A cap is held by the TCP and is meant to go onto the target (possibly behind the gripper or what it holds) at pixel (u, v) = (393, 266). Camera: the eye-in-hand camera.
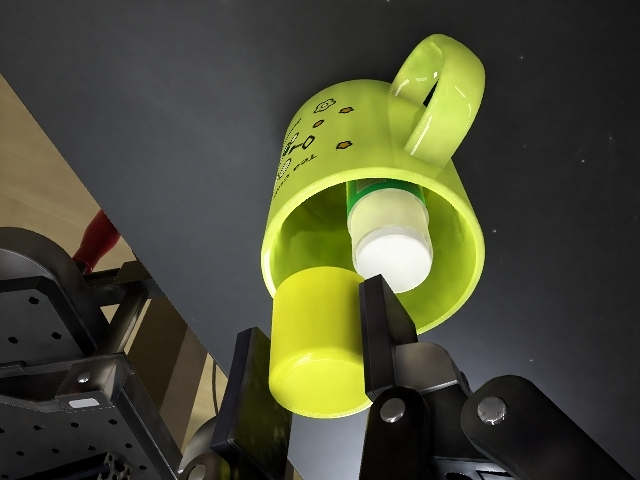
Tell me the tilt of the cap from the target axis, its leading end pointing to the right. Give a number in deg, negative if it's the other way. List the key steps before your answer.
Leading end at [325, 303]
20 mm back along its center line: [326, 358]
If it were straight, that would be at [323, 354]
The difference has a component of 2.5 px to the right
At about 3.73 px/mm, that's 2.5 / 3.73 = 0.7 mm
Its tail end leans asin(0.7 / 20) = 2° that way, so its leading end points to the left
Final answer: -2

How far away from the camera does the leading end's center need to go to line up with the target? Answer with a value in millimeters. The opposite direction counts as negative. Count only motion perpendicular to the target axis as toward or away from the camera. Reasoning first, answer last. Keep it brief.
Leading end at [325, 303], target at [393, 266]
Gap along the axis ≈ 19.4 mm
Pushed straight on, it lands at [326, 262]
Its miss has a component of 7.8 px nearer to the camera
Scale that way ≈ 2.38 px/mm
Offset = 7.8 / 2.38 = 3.3 mm
Final answer: 3.3

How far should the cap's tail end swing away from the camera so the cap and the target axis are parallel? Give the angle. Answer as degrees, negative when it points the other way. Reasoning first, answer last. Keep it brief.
If it were straight, the cap would be seen about 43° from end-on
It's seen about 48° from end-on
Its tail end leans 48 - 43 = 5° further from the camera, so its leading end points nearer to the camera
Final answer: -5

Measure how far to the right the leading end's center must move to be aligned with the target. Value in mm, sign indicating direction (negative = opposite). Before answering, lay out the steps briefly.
Leading end at [325, 303], target at [393, 266]
Gap along the axis ≈ 19.4 mm
Pushed straight on, it lands at [326, 262]
Its miss has a component of 67.5 px to the left
Scale that way ≈ 3.06 px/mm
Offset = 67.5 / 3.06 = 22.1 mm
Final answer: 22.1
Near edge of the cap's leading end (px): [320, 266]
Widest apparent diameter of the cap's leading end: 103 px
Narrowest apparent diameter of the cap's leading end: 69 px
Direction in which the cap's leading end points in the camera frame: [-0.02, -0.66, 0.75]
